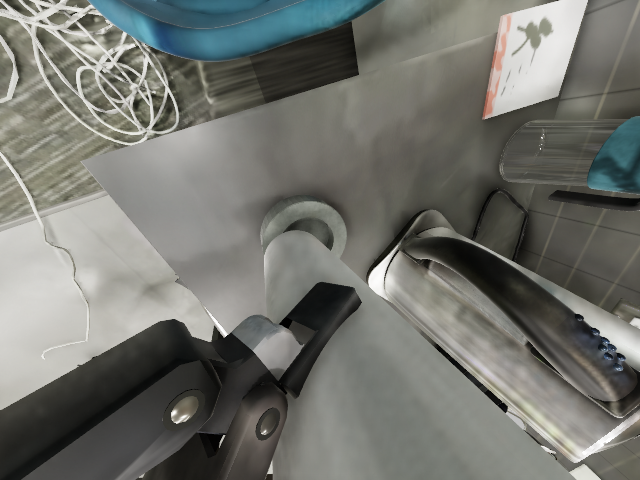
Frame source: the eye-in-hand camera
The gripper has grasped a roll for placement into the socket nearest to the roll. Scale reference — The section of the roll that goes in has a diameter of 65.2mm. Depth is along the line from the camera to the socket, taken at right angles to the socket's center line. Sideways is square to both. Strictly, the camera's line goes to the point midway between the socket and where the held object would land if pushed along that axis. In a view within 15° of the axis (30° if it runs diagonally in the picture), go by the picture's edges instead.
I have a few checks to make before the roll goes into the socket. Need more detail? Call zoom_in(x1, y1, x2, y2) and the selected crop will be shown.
zoom_in(110, 120, 470, 480)
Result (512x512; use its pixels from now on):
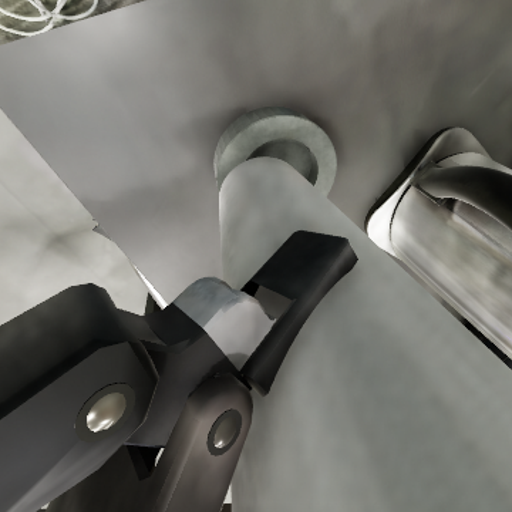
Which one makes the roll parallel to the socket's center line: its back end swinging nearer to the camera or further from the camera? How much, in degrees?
further, 11°
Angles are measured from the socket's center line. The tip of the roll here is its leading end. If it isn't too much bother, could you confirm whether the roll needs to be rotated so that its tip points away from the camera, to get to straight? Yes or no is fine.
No
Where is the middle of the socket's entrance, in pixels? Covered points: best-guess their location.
(281, 176)
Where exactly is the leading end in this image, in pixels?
(263, 198)
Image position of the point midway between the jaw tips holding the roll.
(368, 302)
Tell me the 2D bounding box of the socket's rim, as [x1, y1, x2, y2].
[240, 138, 318, 210]
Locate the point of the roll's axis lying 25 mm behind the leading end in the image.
(269, 211)
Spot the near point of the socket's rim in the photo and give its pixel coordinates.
(264, 143)
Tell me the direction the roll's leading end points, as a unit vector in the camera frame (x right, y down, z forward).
[-0.28, -0.25, 0.93]
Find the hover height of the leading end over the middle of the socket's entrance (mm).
17.6 mm
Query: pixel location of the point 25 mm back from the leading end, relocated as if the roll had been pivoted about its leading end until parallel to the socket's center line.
(271, 216)
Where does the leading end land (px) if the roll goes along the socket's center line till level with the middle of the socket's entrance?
(258, 187)
